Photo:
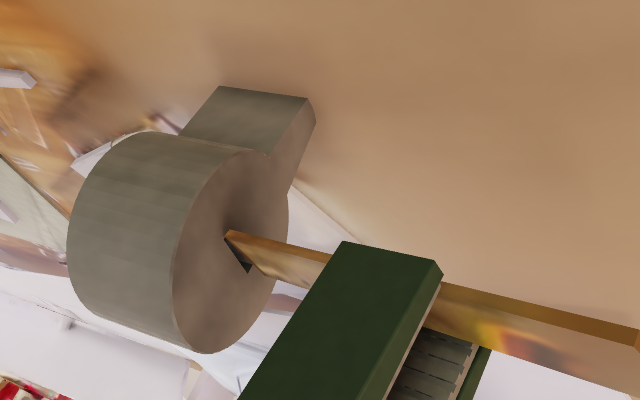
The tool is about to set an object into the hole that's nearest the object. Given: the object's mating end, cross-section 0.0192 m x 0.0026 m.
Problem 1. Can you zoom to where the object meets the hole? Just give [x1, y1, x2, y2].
[190, 120, 410, 340]
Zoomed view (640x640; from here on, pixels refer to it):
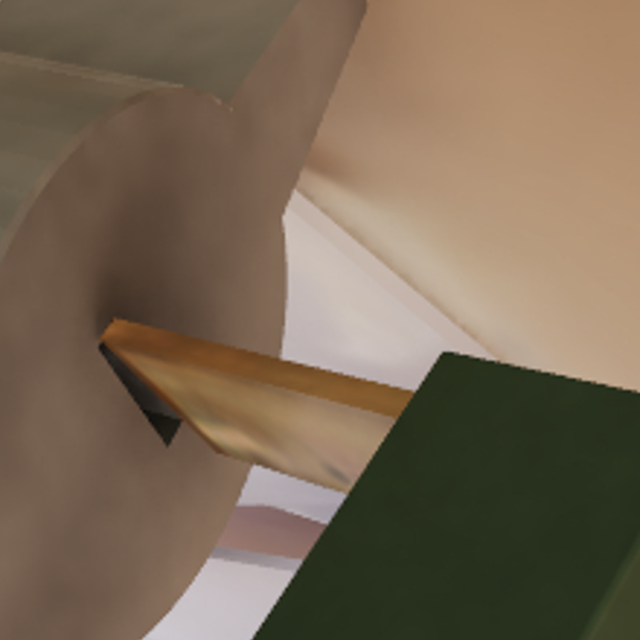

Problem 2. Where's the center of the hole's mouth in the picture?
[141, 385]

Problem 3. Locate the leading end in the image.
[163, 386]

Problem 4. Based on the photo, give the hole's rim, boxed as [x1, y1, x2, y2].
[97, 318, 182, 448]

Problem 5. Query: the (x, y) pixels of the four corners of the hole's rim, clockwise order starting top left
[113, 318], [182, 420], [167, 448], [97, 347]

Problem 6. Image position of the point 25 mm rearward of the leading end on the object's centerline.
[347, 438]

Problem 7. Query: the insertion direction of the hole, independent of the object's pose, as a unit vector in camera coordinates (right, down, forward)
[-0.89, -0.19, 0.41]

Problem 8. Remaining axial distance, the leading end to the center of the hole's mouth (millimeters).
5 mm

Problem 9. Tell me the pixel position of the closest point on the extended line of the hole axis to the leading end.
[180, 396]

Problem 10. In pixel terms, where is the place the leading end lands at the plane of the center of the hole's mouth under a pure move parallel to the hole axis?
[124, 375]

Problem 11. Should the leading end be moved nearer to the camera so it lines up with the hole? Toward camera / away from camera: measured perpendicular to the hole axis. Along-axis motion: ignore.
no

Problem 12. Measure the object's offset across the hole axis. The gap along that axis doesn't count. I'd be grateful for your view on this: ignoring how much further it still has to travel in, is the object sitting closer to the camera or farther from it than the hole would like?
closer

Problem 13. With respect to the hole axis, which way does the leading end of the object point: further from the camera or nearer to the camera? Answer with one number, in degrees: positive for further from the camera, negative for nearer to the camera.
19

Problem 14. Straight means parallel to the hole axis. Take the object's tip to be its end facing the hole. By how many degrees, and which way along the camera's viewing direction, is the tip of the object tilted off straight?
19° away from the camera
